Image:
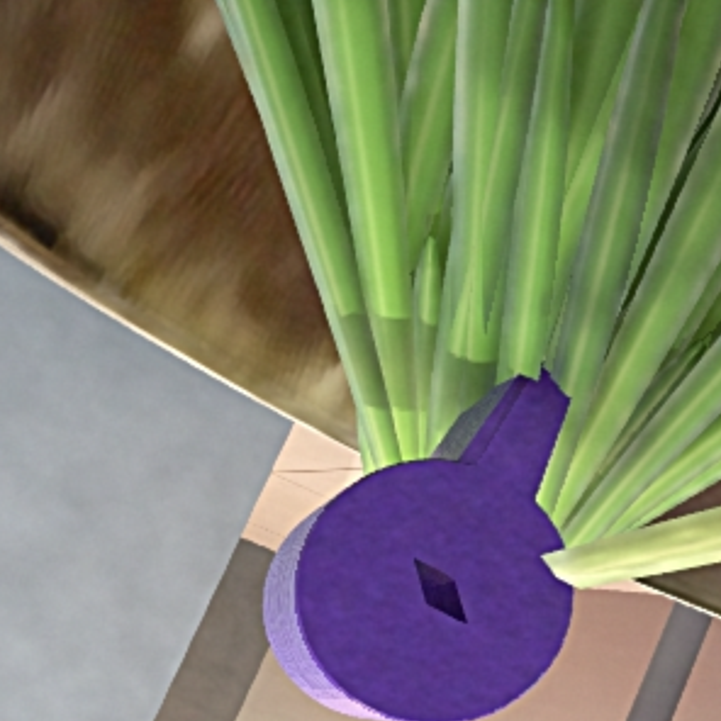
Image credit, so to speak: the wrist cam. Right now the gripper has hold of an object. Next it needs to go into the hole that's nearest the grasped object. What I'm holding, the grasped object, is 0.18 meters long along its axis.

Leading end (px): [556, 573]
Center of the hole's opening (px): [440, 591]
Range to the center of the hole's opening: 17.6 cm
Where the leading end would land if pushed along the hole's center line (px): [475, 592]
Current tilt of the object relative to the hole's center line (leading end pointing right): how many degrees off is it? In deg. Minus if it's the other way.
-10
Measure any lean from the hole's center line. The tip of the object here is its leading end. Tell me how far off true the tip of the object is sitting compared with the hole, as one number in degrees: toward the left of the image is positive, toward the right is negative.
10°
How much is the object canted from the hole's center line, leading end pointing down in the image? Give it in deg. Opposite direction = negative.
+1
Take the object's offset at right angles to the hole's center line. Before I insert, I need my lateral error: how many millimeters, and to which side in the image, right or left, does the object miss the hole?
3 mm, right
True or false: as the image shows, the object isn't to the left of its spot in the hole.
True
